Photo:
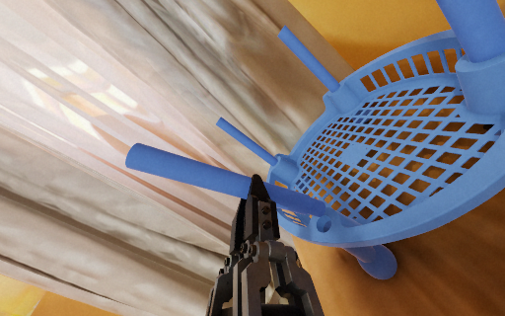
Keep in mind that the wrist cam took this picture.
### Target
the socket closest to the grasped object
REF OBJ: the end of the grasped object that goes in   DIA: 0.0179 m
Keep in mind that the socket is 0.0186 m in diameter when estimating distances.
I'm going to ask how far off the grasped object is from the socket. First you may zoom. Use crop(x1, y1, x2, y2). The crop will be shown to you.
crop(260, 160, 360, 260)
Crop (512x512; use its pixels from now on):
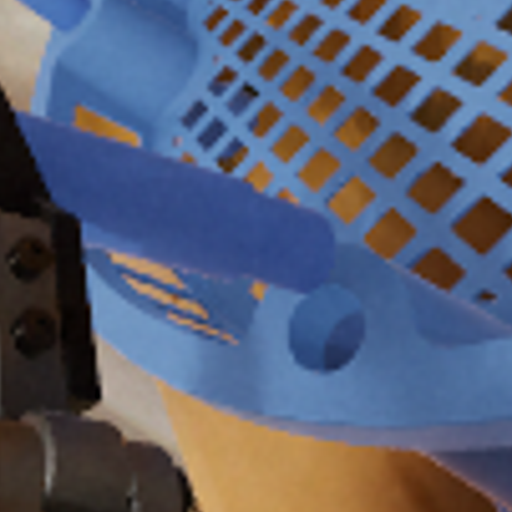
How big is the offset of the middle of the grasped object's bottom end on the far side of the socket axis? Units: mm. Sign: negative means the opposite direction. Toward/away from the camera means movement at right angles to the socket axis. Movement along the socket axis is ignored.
+2.9
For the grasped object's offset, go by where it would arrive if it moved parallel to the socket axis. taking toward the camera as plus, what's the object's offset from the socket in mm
-2.9 mm
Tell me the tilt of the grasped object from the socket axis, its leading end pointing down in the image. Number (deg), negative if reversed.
-15.9
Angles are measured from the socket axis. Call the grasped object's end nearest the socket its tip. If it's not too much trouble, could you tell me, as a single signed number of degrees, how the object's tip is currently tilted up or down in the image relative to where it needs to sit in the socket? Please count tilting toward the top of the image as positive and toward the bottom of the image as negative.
+15.9°
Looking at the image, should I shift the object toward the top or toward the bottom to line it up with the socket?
Shift it toward the bottom of the image.
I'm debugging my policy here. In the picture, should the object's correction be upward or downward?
Downward
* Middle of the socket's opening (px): (324, 328)
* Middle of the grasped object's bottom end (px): (307, 250)
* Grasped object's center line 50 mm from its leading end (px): (105, 192)
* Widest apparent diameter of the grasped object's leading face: 86 px
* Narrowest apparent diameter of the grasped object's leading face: 63 px
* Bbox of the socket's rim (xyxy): [287, 286, 364, 372]
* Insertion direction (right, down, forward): [0.79, 0.56, 0.26]
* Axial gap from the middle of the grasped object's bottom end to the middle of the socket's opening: 11.9 mm
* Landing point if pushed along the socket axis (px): (343, 276)
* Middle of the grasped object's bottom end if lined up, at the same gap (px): (286, 302)
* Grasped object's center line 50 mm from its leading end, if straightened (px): (137, 130)
